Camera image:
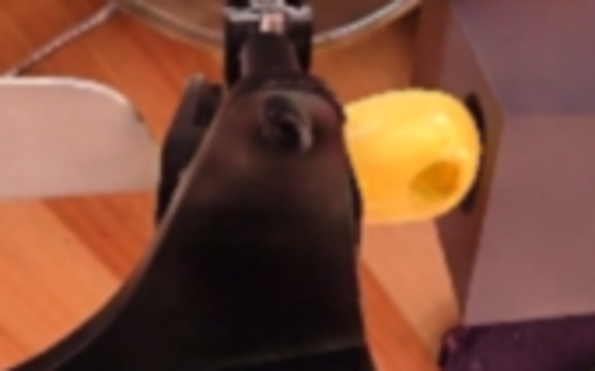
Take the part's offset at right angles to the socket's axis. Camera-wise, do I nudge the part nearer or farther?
farther
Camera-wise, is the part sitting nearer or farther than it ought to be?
nearer
